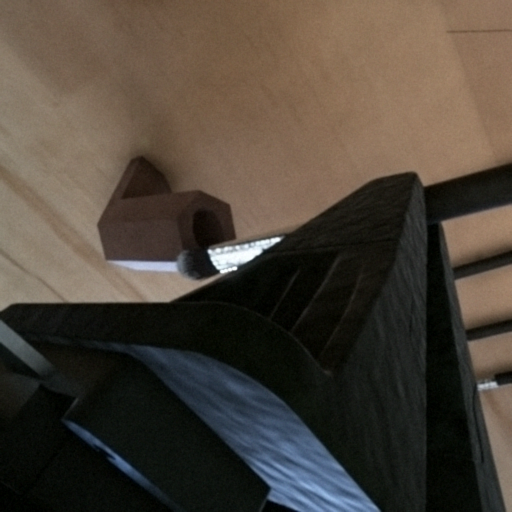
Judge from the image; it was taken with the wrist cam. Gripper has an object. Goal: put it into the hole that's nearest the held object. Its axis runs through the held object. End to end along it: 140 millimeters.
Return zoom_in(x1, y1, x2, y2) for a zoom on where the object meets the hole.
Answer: zoom_in(70, 150, 300, 380)
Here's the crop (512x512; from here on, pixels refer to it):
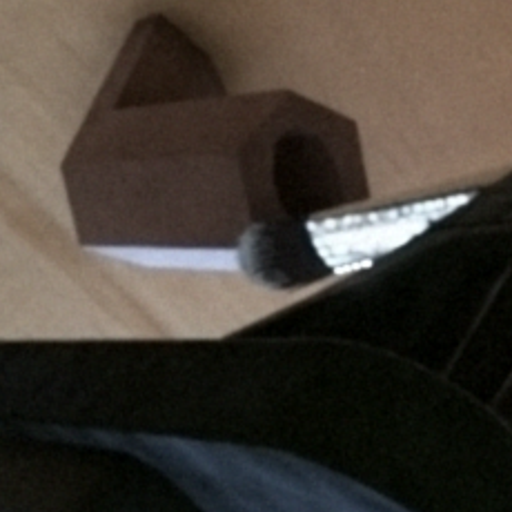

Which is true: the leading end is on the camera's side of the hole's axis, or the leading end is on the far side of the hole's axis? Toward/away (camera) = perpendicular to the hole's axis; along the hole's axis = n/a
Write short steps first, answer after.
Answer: Leading end at (243,267), hole at (308,182)
Gap along the axis ≈ 3.8 mm
Pushed straight in, it lands at (225,266)
Its miss has a component of 83.5 px towards the camera
Scale that way ≈ 5.66 px/mm
Offset = 83.5 / 5.66 = 14.8 mm
=> camera's side

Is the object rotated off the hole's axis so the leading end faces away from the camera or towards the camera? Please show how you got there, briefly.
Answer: If it were straight, the object would be seen about 39° from end-on
It's seen about 45° from end-on
Its back end leans 45 - 39 = 6° away from the camera, so its leading end points towards the camera
=> towards

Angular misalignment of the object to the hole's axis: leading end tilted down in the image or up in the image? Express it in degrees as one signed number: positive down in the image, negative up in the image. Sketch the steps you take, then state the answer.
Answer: Leading end at (243,267)
20 mm back along its center line: (359,237)
If it were straight, that would be at (350,271)
The difference has a component of 34.3 px up in the image
At about 8.43 px/mm, that's 34.3 / 8.43 = 4.1 mm
Its back end leans asin(4.1 / 20) = 12° that way, so its leading end points down in the image
=> 12

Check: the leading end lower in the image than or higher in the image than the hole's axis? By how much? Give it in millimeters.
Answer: 11.5 mm lower

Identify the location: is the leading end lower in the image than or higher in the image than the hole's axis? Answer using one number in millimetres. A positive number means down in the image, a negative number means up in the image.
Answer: 11.5
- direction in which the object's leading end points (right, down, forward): [-0.78, 0.20, 0.60]
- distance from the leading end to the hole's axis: 18.7 mm
